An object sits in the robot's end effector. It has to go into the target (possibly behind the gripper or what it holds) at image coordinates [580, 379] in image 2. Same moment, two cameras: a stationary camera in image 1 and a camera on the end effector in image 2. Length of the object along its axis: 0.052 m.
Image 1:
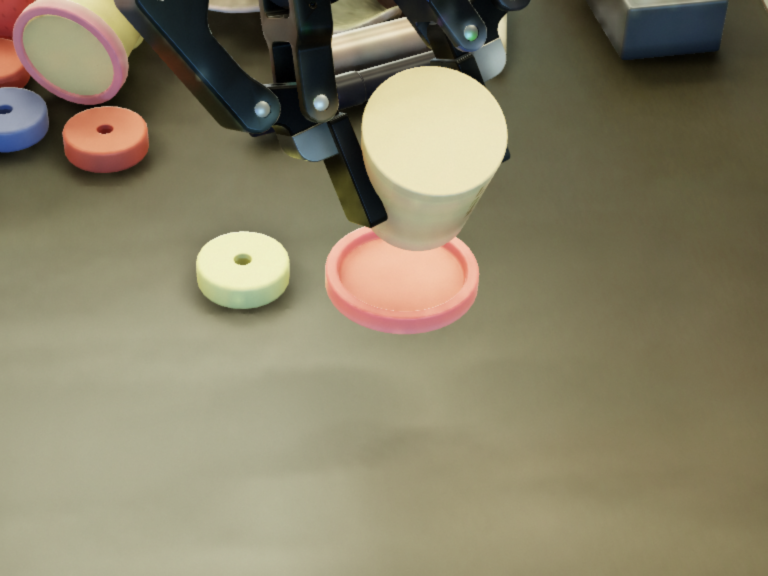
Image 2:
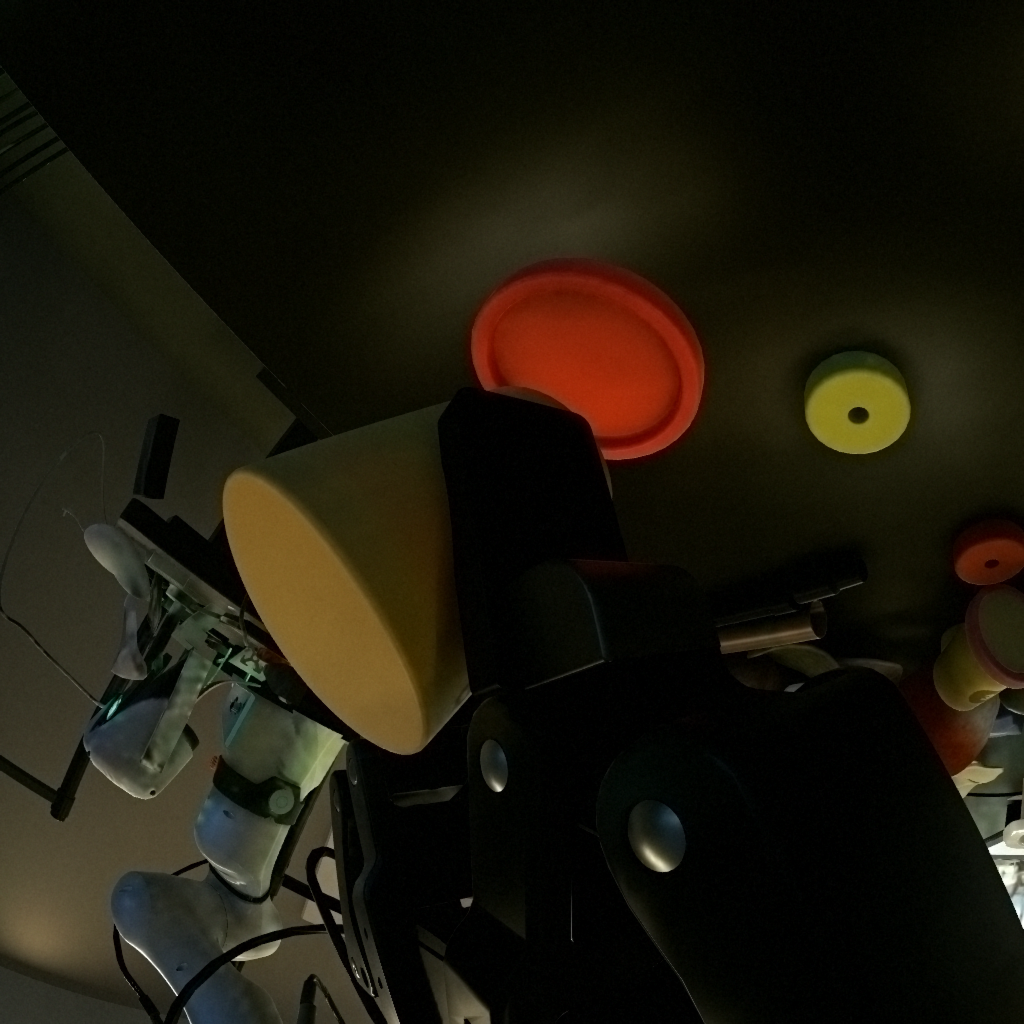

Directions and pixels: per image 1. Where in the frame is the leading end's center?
[414, 201]
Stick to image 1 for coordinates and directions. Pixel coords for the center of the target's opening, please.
[402, 267]
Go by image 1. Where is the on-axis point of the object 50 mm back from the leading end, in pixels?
[434, 133]
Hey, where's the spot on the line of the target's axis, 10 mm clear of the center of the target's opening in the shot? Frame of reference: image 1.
[403, 245]
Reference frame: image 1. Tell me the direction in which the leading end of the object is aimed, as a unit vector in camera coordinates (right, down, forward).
[-0.11, 0.38, 0.92]
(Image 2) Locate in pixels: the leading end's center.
[528, 478]
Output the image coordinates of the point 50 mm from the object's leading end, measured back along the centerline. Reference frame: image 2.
[318, 616]
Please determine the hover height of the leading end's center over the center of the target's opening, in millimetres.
28.1 mm
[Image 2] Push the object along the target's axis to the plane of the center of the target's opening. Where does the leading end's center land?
[570, 386]
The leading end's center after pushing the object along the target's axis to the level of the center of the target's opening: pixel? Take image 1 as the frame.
[411, 265]
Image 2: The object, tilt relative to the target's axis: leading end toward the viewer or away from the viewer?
Away
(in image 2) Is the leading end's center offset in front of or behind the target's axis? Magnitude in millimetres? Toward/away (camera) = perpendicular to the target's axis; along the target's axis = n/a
Behind, 3.3 mm
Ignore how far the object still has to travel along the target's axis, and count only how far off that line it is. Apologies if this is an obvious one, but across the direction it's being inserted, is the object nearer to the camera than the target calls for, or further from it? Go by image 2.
further
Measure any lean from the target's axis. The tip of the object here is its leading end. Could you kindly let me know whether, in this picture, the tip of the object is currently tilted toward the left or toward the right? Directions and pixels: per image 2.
The tip is tilted toward the right.
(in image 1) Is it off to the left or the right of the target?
right
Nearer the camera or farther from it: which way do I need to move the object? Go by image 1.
Nearer the camera.
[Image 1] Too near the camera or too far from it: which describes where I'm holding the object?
Too far from it.
